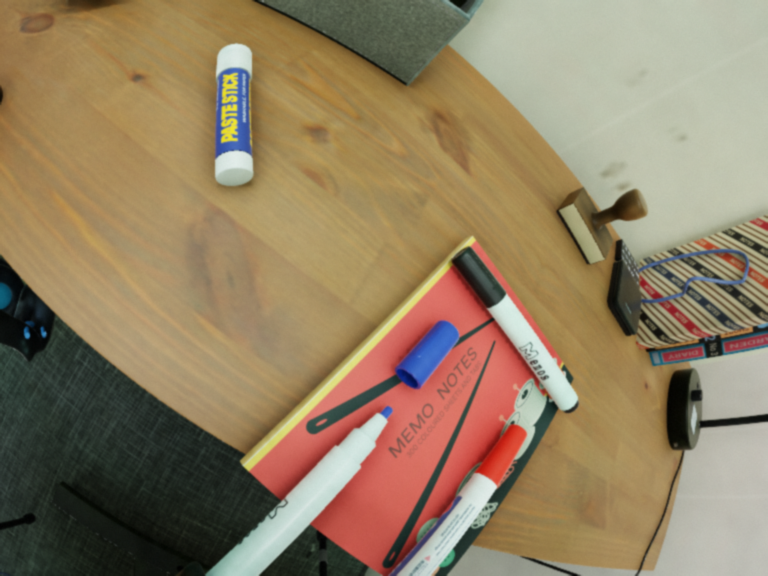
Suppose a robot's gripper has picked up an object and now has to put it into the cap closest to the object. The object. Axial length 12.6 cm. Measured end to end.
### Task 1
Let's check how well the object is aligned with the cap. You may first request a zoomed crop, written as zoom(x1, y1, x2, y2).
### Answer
zoom(330, 340, 440, 450)
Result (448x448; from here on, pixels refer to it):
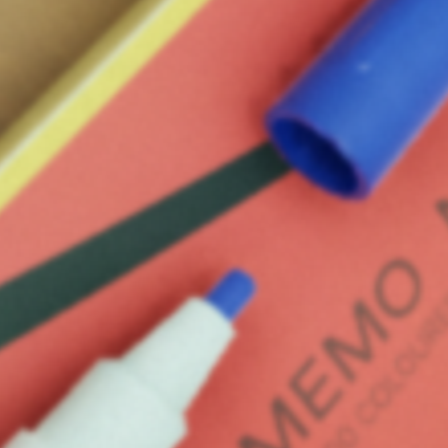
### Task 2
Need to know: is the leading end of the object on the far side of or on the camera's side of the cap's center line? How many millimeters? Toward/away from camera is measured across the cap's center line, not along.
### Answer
Far side, 1.7 mm
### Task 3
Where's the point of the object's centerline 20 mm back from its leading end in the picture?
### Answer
(129, 411)
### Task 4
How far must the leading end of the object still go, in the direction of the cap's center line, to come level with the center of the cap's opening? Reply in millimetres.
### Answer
15.5 mm
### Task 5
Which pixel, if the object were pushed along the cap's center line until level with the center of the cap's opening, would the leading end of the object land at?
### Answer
(332, 178)
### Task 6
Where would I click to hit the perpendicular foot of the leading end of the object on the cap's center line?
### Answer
(228, 254)
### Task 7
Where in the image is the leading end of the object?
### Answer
(246, 276)
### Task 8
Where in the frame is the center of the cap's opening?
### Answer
(315, 156)
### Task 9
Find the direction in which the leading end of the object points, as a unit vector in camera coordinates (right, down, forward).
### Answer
[0.62, -0.59, 0.51]
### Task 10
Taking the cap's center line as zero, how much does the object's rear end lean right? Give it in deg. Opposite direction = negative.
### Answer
+1
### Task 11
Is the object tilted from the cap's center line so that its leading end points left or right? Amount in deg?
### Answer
Left, 1°
